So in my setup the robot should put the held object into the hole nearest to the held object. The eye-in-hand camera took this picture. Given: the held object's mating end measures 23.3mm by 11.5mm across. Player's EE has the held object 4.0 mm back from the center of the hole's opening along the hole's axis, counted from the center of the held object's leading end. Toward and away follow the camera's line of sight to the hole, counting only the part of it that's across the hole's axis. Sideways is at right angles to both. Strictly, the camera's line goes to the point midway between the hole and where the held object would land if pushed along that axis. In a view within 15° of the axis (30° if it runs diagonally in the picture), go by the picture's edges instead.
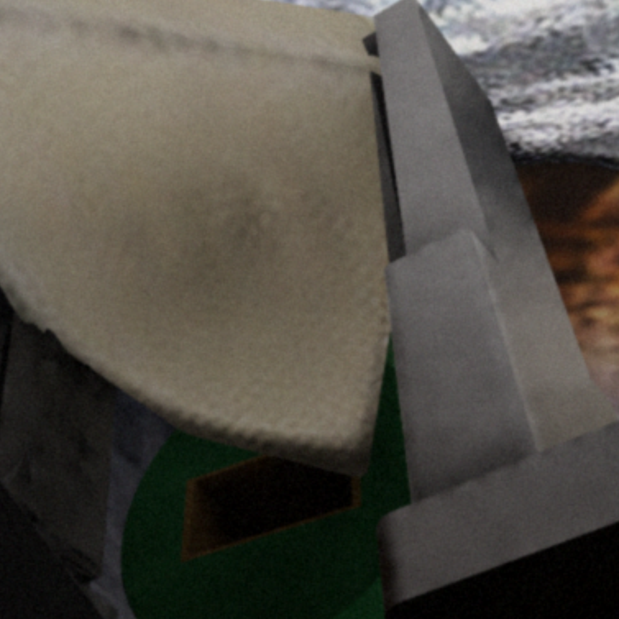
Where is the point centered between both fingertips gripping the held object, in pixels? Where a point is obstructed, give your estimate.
(230, 180)

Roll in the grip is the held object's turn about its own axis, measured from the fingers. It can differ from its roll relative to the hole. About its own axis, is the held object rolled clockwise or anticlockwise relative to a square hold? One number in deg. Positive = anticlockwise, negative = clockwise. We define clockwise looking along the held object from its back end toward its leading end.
+11

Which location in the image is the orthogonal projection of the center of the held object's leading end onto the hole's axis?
(253, 476)

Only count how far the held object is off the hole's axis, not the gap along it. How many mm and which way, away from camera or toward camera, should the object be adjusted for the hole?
8 mm away from the camera.

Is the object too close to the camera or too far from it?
Too close

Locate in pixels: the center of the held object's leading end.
(353, 443)

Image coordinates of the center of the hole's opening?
(268, 492)

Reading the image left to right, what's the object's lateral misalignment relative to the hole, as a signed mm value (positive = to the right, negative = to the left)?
+12 mm

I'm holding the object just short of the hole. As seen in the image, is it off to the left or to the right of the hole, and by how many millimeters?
To the right, 12 mm

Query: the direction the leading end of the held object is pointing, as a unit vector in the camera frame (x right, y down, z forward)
[0.52, 0.61, 0.60]

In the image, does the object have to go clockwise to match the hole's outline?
Yes.

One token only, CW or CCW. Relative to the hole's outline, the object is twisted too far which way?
CCW
